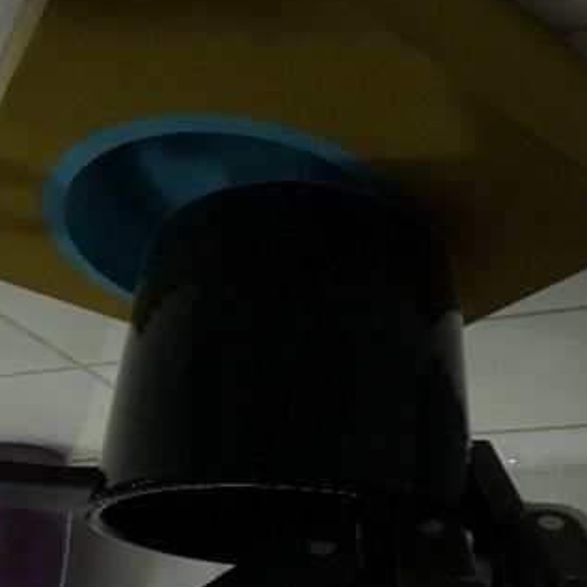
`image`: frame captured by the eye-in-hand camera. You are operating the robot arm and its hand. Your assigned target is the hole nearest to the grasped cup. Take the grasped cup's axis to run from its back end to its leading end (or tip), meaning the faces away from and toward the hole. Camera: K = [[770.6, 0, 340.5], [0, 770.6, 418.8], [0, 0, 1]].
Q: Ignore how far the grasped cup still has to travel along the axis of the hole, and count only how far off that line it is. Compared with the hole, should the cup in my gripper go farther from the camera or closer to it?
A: It should go closer to the camera.
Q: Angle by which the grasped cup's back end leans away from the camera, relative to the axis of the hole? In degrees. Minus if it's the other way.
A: -1
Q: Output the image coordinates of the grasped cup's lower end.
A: (303, 272)
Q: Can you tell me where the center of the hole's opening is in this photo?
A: (239, 249)
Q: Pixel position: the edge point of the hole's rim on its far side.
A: (237, 326)
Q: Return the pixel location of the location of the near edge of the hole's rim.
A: (242, 134)
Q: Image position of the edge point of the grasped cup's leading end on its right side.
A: (449, 288)
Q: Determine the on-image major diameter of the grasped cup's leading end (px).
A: 304 px
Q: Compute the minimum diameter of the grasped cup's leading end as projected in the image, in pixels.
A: 164 px
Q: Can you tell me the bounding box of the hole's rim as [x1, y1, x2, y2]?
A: [63, 132, 407, 327]
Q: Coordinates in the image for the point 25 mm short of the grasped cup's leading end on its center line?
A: (296, 371)
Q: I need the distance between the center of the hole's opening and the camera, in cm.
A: 17.8 cm
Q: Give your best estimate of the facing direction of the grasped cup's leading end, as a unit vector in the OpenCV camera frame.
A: [0.04, -0.93, 0.36]
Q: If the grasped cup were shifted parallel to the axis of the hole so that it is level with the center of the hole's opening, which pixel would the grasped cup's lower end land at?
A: (304, 263)
